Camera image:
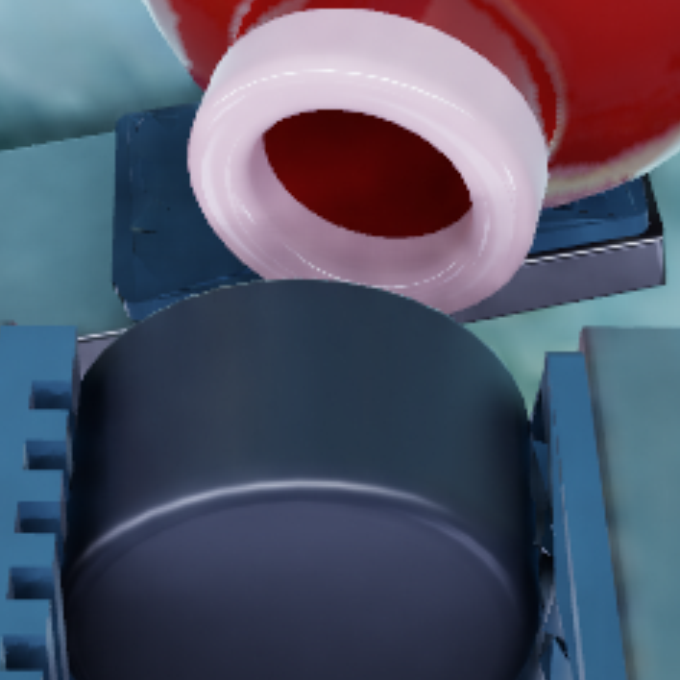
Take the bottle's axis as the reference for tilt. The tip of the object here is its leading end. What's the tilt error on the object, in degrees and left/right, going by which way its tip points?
13° left
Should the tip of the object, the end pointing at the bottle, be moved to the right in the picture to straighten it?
Yes
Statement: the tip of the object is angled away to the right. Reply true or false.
false
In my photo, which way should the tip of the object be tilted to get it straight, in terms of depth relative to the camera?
Toward the camera
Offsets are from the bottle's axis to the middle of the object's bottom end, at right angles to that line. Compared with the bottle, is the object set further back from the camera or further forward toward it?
Further back
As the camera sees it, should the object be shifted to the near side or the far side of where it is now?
the near side
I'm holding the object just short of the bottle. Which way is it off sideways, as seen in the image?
Right.
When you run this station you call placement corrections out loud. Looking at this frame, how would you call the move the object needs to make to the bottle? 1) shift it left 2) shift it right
1
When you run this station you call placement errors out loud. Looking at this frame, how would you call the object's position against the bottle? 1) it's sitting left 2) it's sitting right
2
